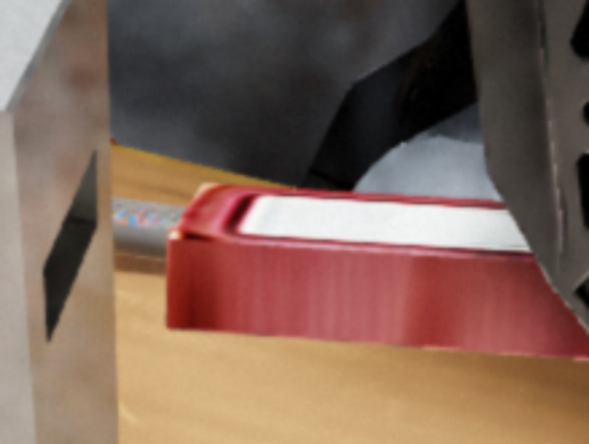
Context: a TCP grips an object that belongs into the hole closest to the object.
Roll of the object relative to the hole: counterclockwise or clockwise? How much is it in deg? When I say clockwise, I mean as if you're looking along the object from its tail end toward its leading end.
Clockwise, 23°
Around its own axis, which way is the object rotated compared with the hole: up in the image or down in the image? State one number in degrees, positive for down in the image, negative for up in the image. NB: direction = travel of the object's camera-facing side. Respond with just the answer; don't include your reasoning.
-23
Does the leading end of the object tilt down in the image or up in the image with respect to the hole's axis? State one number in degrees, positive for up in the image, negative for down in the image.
-5
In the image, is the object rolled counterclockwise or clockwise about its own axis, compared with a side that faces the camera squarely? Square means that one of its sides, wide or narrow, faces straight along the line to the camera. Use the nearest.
Counterclockwise
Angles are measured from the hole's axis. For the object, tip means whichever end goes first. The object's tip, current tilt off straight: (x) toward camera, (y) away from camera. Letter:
y
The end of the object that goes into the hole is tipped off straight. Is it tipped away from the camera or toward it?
away
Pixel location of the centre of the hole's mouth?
(72, 244)
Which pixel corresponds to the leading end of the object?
(176, 252)
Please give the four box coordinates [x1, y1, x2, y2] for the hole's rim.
[42, 147, 98, 347]
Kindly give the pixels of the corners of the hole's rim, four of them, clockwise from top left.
(95, 147), (98, 223), (47, 347), (42, 269)
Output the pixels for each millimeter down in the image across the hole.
9.8
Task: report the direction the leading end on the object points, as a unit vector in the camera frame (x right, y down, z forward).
[-0.99, -0.06, 0.14]
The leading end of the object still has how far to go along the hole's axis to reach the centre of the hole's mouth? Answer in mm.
11 mm
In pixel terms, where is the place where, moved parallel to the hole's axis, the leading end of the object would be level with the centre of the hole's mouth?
(73, 237)
